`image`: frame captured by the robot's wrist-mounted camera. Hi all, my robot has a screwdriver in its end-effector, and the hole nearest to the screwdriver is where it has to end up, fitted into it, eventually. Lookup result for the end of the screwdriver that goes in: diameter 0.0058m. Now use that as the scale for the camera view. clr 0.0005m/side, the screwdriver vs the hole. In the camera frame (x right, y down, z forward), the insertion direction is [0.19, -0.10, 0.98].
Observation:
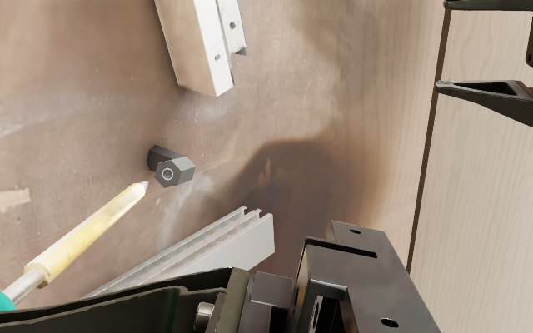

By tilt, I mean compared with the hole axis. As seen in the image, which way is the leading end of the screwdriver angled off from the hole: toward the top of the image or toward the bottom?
top
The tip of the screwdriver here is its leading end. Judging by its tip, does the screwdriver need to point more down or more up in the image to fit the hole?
down
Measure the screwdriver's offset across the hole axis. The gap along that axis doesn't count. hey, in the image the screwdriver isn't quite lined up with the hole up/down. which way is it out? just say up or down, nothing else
down
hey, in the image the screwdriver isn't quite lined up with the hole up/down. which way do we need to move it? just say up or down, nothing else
up
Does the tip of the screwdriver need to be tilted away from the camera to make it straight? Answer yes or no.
no
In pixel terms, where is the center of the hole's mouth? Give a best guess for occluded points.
[167, 174]
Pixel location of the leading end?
[146, 183]
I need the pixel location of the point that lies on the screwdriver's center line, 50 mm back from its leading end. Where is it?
[126, 200]
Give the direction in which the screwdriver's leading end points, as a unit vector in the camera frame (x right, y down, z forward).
[0.01, -0.16, 0.99]
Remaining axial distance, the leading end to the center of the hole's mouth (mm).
31.4 mm
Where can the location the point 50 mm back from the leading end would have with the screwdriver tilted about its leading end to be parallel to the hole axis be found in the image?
[109, 195]
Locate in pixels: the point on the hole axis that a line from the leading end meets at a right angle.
[149, 179]
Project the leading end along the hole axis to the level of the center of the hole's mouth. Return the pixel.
[165, 177]
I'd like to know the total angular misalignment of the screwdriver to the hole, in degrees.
11°
